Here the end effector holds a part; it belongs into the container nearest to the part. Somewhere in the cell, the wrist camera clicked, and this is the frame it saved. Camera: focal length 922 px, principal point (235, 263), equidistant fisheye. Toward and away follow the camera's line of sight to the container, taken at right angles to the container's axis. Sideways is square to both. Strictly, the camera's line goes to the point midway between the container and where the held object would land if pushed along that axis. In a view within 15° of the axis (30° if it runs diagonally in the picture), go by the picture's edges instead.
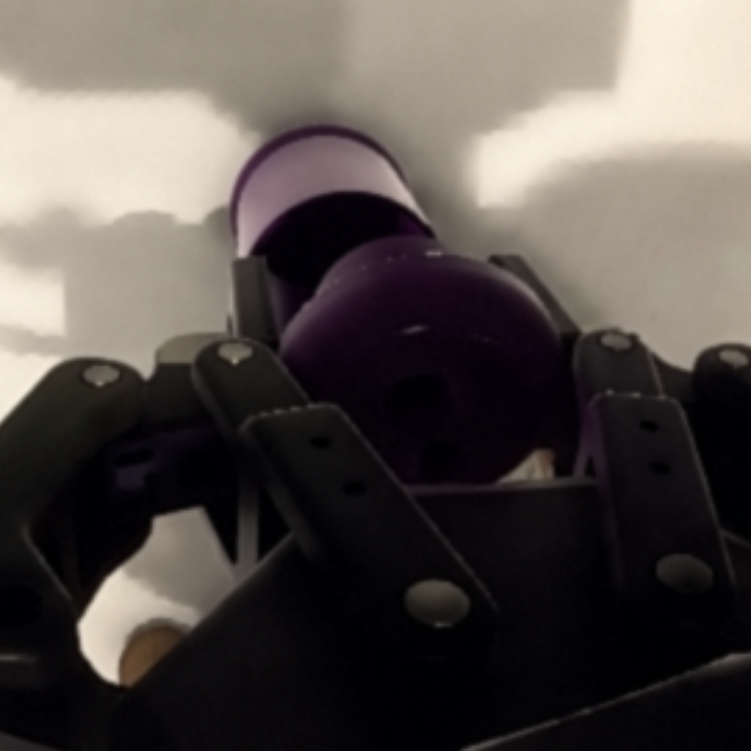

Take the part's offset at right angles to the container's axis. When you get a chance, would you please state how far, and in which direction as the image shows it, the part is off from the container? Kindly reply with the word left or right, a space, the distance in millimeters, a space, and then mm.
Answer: right 8.0 mm
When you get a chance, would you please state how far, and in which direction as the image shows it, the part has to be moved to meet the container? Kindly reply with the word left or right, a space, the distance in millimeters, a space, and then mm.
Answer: left 8.0 mm
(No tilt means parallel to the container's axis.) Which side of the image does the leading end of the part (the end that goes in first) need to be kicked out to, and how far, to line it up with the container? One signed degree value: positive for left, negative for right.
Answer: 4°
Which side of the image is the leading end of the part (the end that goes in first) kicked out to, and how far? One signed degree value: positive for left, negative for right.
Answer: -4°
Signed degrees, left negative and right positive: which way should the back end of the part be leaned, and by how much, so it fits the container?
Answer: +4°
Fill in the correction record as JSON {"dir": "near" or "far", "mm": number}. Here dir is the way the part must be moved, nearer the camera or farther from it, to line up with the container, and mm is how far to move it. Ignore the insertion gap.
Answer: {"dir": "far", "mm": 5.8}
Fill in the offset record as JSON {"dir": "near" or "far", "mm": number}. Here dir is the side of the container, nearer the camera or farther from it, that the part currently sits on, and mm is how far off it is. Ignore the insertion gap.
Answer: {"dir": "near", "mm": 5.8}
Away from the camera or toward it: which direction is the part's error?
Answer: Toward the camera.
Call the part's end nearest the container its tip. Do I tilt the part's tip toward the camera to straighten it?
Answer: No.
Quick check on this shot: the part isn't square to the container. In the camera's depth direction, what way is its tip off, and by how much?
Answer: Toward the camera, 12°
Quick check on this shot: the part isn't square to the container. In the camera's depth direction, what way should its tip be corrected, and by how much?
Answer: Away from the camera, 12°
